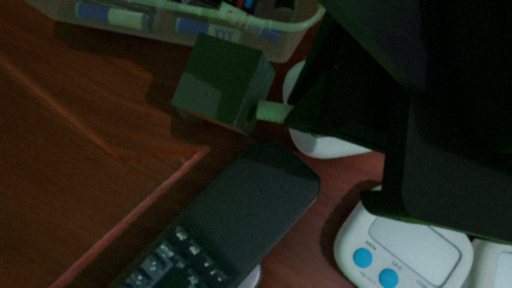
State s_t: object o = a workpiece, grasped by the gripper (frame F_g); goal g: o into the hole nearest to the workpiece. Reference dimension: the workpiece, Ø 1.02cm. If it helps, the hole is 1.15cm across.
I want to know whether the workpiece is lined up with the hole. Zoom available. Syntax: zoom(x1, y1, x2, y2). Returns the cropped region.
zoom(210, 60, 310, 160)
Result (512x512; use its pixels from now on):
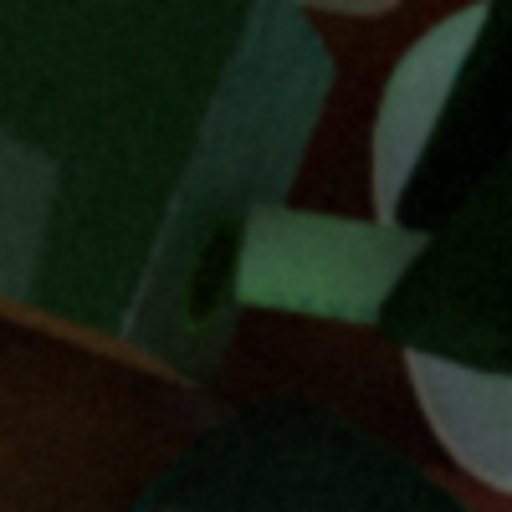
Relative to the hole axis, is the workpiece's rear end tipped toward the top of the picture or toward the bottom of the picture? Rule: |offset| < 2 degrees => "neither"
up
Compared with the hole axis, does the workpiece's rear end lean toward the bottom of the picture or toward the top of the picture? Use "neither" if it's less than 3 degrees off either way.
up
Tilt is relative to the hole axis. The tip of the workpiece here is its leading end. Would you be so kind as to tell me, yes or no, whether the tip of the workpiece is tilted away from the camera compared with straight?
No
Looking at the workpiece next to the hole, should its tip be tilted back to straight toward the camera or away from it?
Its tip should be tilted back away from the camera.
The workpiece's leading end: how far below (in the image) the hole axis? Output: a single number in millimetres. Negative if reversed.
-3.1
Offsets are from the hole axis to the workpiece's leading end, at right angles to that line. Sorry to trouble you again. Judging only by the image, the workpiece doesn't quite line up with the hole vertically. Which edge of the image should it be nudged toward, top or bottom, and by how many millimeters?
Bottom, 3.1 mm
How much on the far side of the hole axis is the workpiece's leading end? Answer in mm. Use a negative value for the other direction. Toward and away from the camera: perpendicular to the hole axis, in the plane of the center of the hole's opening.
0.5
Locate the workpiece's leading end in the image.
(241, 251)
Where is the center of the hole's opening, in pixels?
(212, 273)
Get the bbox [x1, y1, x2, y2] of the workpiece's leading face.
[232, 203, 250, 299]
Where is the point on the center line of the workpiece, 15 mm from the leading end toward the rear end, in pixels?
(382, 275)
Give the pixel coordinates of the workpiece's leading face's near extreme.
(238, 248)
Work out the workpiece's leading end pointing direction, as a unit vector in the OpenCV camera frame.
[-0.98, -0.17, 0.06]
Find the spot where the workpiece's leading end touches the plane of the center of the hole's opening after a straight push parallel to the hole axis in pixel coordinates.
(224, 245)
